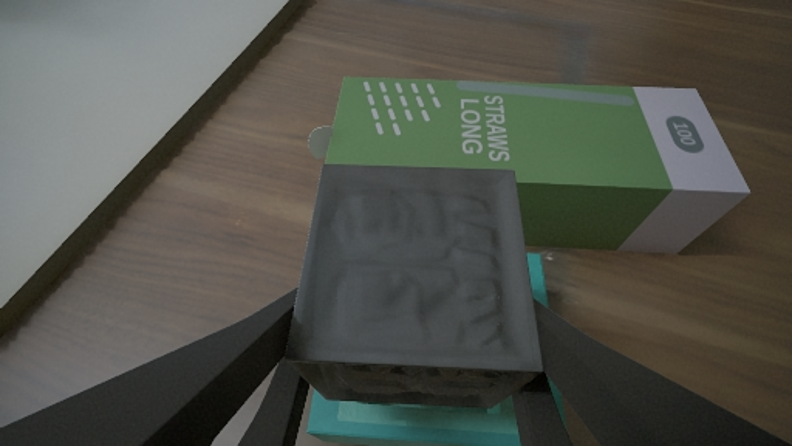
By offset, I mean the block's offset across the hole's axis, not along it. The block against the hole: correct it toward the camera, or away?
away
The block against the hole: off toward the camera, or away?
toward the camera
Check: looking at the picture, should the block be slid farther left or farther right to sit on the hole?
Farther right
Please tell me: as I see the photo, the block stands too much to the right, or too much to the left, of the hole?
Too much to the left
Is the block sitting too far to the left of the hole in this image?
Yes
